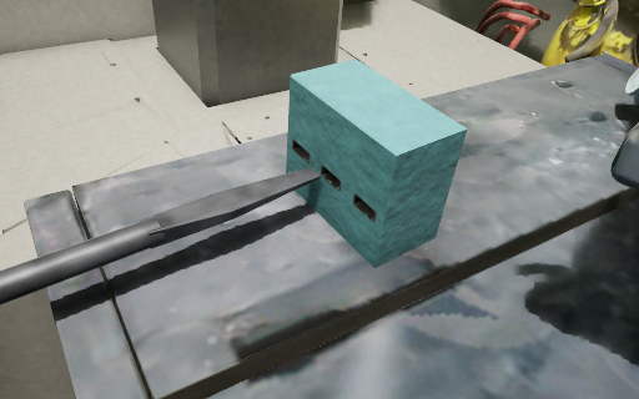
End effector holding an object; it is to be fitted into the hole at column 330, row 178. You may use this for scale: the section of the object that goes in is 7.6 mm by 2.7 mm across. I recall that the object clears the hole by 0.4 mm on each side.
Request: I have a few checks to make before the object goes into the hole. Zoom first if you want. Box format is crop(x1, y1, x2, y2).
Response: crop(210, 110, 350, 250)
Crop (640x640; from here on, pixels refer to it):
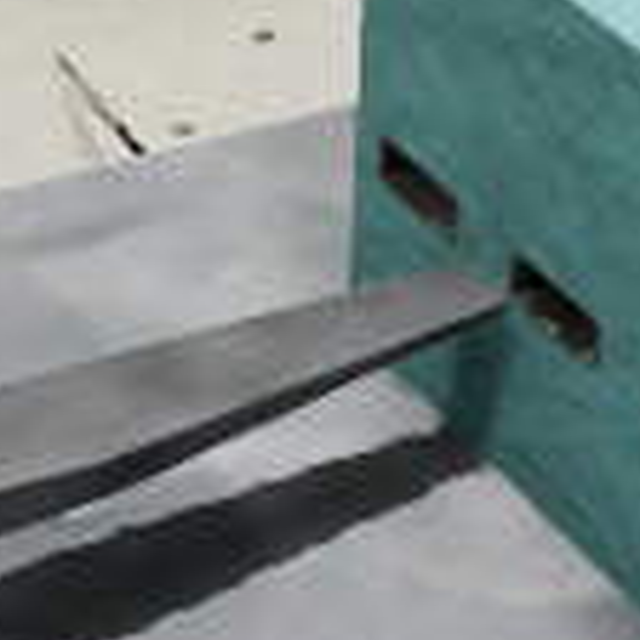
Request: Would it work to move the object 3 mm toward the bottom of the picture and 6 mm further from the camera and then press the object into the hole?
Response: No. That move goes the wrong way. Shift the object 3 mm toward the bottom of the picture and 6 mm nearer to the camera. Then slide it straight in.
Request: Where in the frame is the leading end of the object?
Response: [487, 284]
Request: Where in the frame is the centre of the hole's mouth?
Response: [554, 310]
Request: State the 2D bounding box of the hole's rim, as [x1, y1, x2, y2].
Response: [513, 254, 597, 367]
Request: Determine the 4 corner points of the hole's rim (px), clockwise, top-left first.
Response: [517, 254], [597, 323], [591, 367], [513, 297]
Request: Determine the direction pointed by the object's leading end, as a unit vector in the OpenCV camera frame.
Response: [0.81, -0.32, 0.50]
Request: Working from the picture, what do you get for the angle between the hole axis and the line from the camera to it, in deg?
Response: 58.8
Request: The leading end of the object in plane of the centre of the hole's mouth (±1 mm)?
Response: Yes
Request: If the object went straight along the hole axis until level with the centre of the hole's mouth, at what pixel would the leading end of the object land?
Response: [495, 281]
